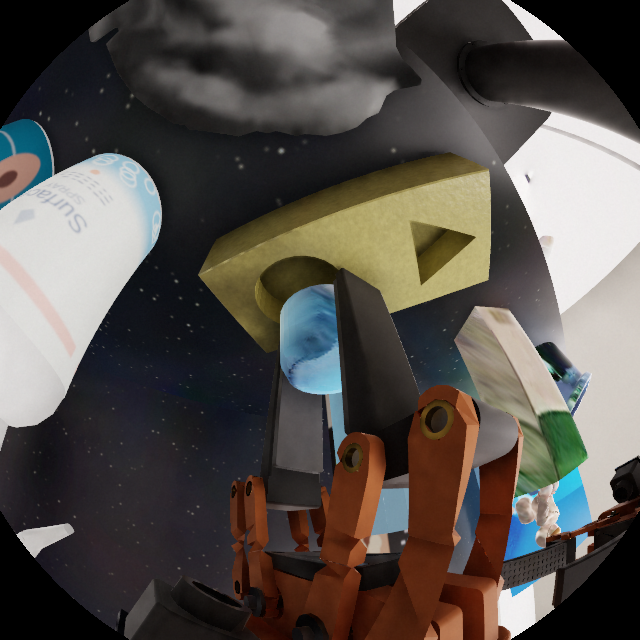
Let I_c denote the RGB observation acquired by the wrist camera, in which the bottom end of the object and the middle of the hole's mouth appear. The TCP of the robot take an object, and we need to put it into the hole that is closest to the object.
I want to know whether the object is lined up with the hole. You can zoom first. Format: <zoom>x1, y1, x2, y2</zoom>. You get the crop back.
<zoom>220, 220, 450, 450</zoom>
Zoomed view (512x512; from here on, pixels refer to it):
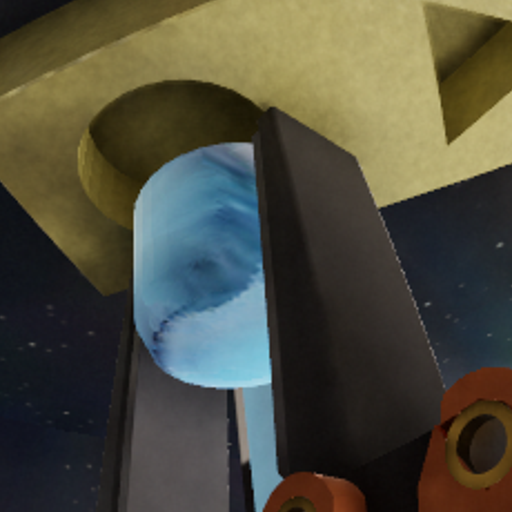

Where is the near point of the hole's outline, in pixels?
(171, 79)

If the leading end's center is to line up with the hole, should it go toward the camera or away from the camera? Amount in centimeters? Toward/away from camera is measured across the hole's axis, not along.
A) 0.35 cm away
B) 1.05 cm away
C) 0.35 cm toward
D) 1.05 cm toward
D

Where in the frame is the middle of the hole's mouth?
(180, 168)

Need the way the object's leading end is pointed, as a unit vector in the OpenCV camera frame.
[-0.10, -0.72, 0.68]

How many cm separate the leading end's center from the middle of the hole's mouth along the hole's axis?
0.40 cm

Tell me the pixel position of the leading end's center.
(228, 217)

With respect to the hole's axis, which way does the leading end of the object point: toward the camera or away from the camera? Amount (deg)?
toward, 1.1°

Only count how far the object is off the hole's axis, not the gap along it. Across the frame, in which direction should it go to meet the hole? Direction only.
left

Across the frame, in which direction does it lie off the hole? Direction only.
right

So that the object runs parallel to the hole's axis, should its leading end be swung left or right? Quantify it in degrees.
right, 1.2°

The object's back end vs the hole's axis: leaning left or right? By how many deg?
right, 1.2°

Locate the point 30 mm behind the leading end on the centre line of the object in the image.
(246, 343)

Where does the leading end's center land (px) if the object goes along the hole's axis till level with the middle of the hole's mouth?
(227, 203)
